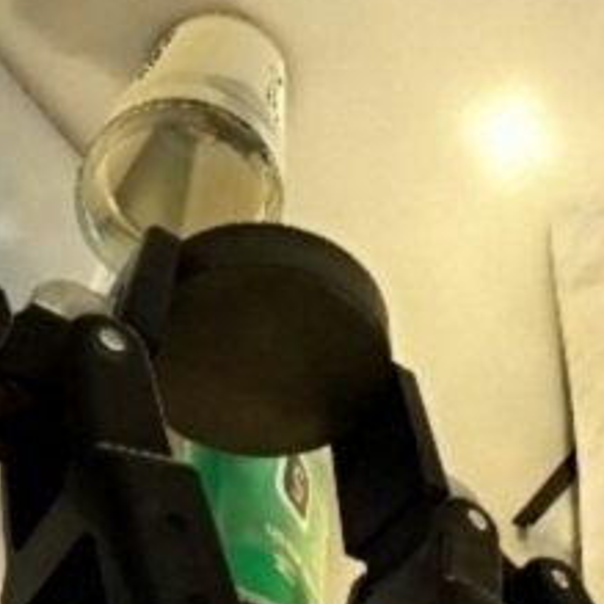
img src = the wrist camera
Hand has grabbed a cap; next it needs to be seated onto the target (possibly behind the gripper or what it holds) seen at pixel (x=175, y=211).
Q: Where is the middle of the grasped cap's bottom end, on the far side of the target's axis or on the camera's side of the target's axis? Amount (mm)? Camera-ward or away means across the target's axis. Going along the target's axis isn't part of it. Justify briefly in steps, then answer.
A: Leading end at (260, 329), target at (175, 211)
Gap along the axis ≈ 19.2 mm
Pushed straight on, it lands at (263, 279)
Its miss has a component of 52.3 px away from the camera
Scale that way ≈ 4.0 px/mm
Offset = 52.3 / 4.0 = 13.1 mm
Answer: far side, 13.1 mm

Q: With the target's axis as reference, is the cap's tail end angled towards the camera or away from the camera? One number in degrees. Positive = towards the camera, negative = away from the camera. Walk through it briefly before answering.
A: If it were straight, the cap would be seen about 35° from end-on
It's seen about 40° from end-on
Its tail end leans 40 - 35 = 5° away from the camera, so its leading end points towards the camera
Answer: -5
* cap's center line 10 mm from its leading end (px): (257, 363)
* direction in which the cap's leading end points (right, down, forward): [0.01, -0.55, 0.83]
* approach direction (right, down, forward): [-0.02, -0.48, 0.88]
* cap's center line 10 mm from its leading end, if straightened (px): (259, 359)
